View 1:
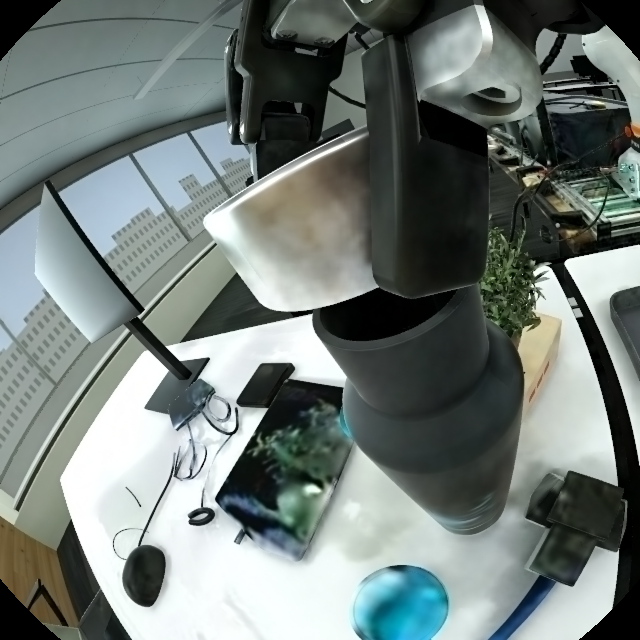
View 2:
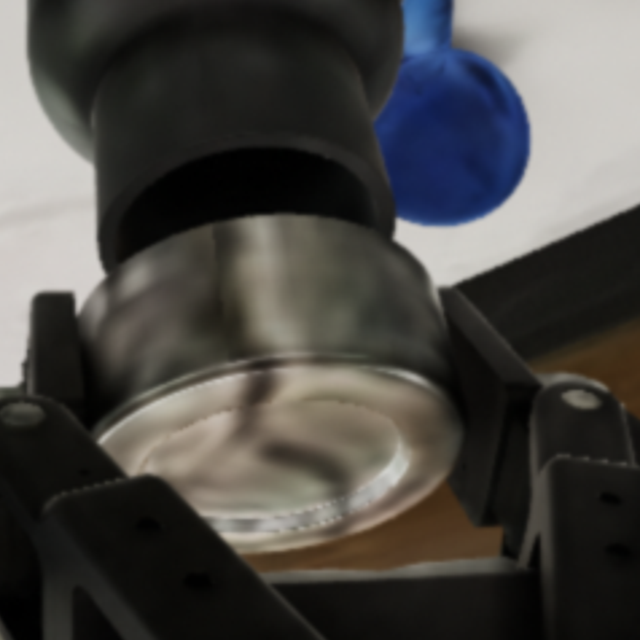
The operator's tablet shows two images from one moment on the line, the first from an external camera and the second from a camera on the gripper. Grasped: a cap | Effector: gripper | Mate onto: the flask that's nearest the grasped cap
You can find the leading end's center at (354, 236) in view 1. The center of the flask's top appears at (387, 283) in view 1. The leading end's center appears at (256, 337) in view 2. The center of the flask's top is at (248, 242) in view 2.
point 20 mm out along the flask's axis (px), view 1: (356, 220)
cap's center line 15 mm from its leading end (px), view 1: (326, 182)
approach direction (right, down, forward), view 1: [0.48, 0.71, 0.51]
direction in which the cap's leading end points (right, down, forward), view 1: [0.47, 0.72, 0.51]
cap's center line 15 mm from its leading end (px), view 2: (268, 422)
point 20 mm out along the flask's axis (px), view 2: (264, 346)
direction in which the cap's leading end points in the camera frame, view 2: [-0.01, -0.78, 0.62]
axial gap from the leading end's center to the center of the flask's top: 16.7 mm
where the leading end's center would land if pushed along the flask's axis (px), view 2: (244, 252)
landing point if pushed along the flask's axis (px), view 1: (380, 288)
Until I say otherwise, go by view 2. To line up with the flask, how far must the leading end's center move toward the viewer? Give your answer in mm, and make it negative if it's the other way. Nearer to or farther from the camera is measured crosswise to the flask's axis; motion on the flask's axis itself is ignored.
2.2
